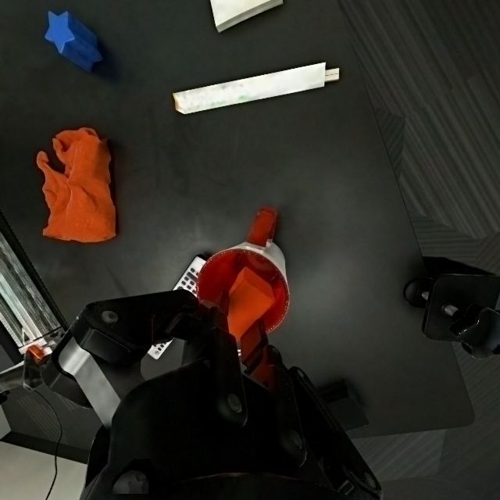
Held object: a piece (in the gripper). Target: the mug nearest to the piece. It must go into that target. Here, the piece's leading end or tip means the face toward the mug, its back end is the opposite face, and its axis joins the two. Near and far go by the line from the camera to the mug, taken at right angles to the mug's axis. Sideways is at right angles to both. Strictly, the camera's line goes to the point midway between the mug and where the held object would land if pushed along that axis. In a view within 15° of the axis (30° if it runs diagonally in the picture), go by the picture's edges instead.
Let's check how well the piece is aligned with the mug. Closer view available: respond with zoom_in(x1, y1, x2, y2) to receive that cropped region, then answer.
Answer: zoom_in(140, 230, 300, 390)
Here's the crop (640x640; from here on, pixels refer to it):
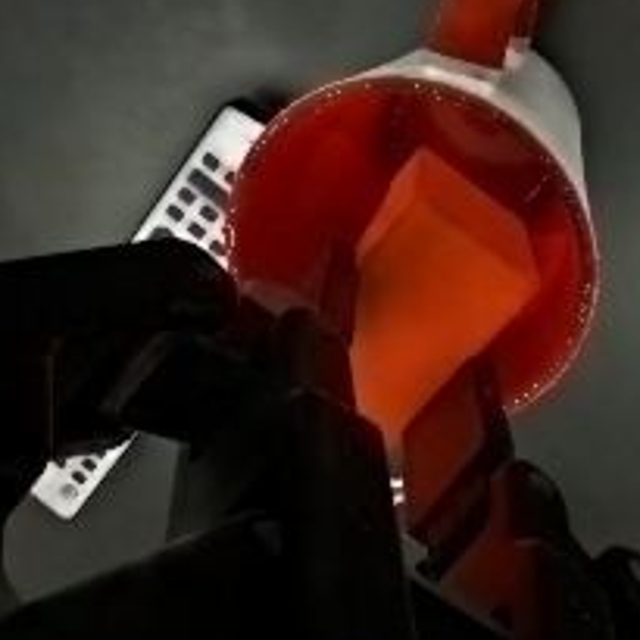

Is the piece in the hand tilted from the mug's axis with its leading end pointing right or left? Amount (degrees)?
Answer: Left, 11.1°

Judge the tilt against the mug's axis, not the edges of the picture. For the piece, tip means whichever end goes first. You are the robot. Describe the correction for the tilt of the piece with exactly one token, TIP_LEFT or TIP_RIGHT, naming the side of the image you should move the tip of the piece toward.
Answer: TIP_RIGHT

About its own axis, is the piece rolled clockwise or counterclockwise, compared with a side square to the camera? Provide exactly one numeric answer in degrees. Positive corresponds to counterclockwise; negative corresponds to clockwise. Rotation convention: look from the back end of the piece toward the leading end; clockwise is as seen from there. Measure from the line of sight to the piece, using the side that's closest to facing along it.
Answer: -32.2
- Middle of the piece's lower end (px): (388, 282)
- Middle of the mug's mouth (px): (401, 264)
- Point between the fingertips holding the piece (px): (379, 334)
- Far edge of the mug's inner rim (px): (325, 394)
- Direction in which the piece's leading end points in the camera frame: [-0.01, -0.24, 0.97]
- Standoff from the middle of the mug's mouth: 10 mm
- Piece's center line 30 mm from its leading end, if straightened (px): (347, 352)
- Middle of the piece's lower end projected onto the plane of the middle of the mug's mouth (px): (399, 263)
